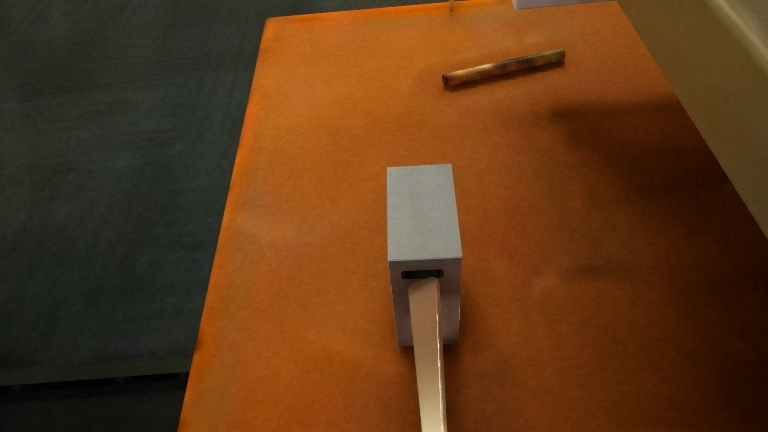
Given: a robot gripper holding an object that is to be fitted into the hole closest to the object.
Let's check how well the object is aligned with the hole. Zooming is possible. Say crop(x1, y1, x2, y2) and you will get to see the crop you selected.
crop(340, 250, 490, 400)
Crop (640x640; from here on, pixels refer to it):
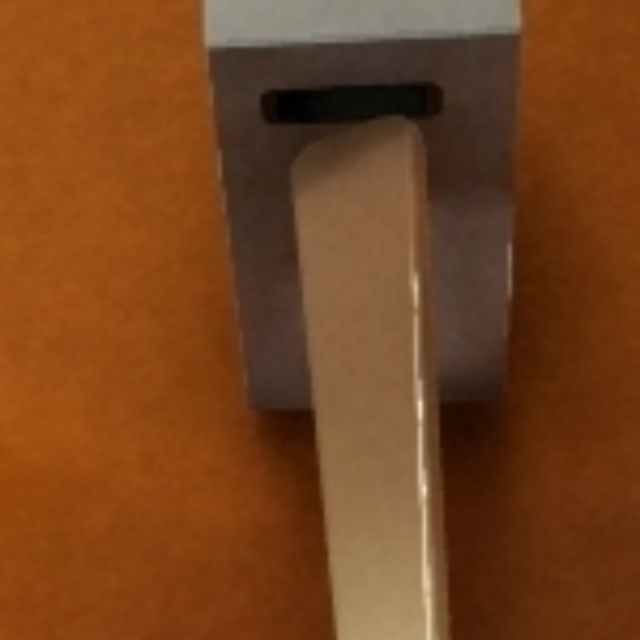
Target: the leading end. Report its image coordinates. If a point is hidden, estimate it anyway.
(355, 136)
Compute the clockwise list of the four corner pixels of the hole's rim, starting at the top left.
(274, 92), (427, 85), (428, 115), (277, 122)
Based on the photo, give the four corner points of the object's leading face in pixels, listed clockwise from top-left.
(291, 146), (405, 103), (419, 126), (307, 168)
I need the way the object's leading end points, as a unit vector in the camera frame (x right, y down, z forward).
[0.00, -0.60, 0.80]
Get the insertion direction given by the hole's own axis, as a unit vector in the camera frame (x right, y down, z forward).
[0.00, -0.75, 0.66]
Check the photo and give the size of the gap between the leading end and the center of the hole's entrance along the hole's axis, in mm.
3 mm
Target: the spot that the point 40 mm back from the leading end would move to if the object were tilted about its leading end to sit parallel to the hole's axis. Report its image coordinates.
(382, 577)
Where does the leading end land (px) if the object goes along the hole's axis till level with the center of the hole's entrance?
(353, 105)
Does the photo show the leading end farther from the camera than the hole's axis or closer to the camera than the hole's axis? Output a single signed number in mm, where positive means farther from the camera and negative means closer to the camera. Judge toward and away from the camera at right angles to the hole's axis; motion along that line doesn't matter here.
0
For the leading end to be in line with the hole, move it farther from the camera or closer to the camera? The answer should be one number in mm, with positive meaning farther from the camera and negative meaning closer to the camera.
0
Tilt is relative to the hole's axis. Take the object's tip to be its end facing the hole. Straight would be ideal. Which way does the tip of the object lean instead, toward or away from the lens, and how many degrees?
Away from the lens, 12°
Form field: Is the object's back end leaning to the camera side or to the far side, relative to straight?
The back end leans 12° to the camera side.
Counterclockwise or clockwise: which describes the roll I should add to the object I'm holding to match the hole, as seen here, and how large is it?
Clockwise, 24°.
